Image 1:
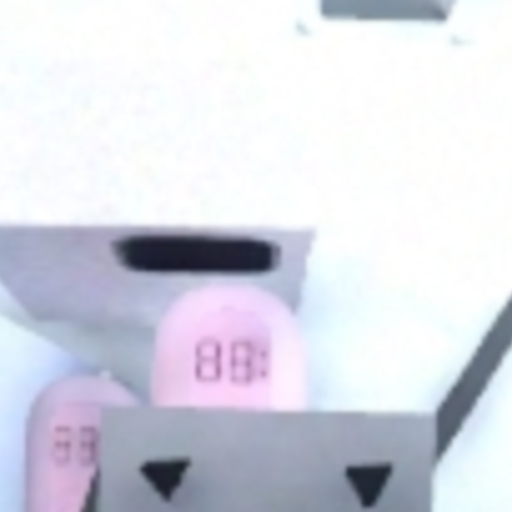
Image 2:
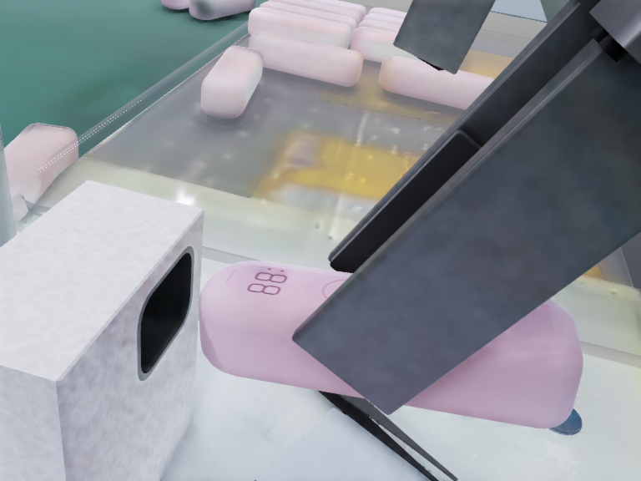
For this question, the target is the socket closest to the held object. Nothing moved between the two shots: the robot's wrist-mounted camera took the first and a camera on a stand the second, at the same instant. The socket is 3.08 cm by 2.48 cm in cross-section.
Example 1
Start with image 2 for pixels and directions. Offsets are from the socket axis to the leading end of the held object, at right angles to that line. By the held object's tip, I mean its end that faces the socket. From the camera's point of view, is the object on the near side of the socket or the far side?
The far side.
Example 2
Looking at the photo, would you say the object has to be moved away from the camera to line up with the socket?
No
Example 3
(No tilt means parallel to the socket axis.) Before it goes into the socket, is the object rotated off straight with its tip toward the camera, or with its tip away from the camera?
It's rotated with its tip away from the camera.
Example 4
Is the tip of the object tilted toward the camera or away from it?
away
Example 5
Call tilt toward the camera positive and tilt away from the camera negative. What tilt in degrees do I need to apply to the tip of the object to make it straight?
+5°
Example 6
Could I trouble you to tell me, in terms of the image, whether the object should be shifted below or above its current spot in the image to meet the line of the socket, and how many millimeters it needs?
Below, 3 mm
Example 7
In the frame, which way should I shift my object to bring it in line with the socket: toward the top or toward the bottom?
bottom
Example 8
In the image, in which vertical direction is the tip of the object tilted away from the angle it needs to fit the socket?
Down
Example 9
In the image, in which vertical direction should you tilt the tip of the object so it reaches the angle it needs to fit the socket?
Up
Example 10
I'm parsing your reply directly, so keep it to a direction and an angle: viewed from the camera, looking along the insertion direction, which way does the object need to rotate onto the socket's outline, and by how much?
counterclockwise 5°
